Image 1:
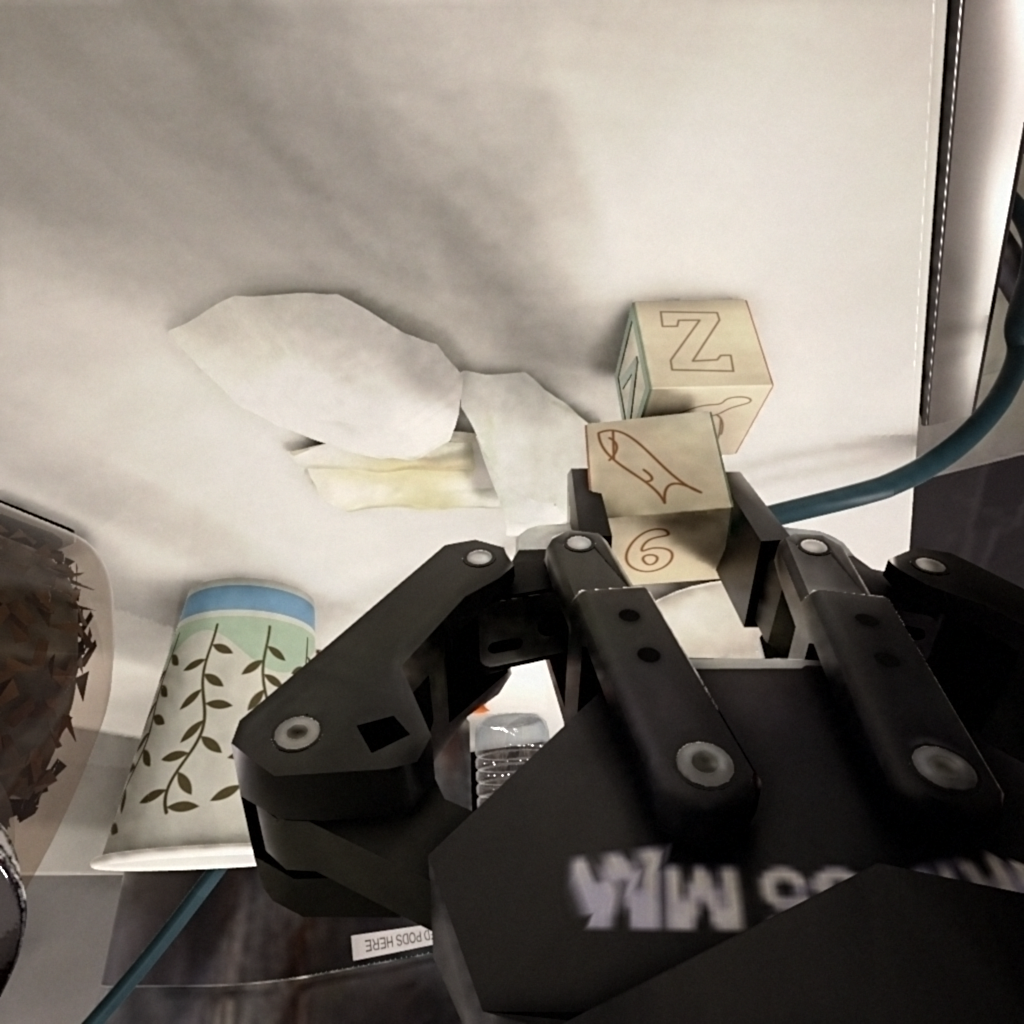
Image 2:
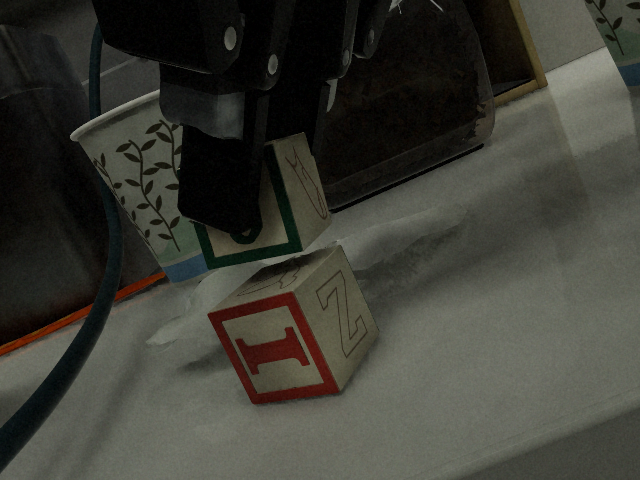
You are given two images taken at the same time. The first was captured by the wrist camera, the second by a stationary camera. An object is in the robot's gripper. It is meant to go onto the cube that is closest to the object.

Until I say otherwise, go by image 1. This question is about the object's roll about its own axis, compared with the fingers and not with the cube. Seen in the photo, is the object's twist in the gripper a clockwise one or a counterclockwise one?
It's a counterclockwise twist.

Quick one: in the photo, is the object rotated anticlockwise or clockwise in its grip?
It's rotated anticlockwise in its grip.

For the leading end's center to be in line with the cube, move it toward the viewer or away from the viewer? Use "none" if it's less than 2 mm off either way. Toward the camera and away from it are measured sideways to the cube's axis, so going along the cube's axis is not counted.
none

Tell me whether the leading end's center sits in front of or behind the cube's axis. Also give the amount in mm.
Behind, 0.8 mm

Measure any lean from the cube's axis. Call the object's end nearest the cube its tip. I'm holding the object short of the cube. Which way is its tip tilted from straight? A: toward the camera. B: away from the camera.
B

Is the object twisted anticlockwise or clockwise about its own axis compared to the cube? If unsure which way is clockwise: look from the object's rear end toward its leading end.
Anticlockwise

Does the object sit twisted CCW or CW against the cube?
It sits twisted 11° CCW.

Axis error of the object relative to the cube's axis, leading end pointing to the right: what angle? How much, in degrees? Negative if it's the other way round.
+1
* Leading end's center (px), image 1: [647, 456]
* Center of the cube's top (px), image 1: [696, 424]
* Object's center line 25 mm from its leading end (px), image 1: [658, 535]
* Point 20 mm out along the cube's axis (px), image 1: [711, 490]
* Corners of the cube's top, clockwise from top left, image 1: [649, 388], [775, 385], [736, 455], [627, 459]
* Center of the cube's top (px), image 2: [275, 277]
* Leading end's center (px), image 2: [273, 246]
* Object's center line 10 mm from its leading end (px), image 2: [264, 214]
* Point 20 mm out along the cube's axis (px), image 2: [244, 212]
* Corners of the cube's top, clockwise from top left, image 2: [204, 313], [262, 267], [341, 243], [292, 290]
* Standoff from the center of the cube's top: 5.9 mm
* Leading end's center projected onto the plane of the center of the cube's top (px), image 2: [281, 263]
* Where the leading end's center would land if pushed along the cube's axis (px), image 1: [644, 438]
